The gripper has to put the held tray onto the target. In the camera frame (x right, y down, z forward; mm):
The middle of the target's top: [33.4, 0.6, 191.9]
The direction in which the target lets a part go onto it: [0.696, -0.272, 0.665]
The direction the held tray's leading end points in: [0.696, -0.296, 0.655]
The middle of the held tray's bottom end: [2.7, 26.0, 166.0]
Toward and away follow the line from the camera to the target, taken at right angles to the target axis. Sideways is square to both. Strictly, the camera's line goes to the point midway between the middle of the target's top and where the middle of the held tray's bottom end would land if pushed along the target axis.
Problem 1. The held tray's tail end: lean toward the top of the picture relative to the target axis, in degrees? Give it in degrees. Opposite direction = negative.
-1
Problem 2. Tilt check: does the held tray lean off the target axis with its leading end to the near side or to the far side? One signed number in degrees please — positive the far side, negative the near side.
-1
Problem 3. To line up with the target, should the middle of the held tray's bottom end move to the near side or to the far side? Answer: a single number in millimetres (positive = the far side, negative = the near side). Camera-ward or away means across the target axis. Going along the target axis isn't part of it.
-7.6
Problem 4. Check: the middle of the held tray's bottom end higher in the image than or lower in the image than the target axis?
lower
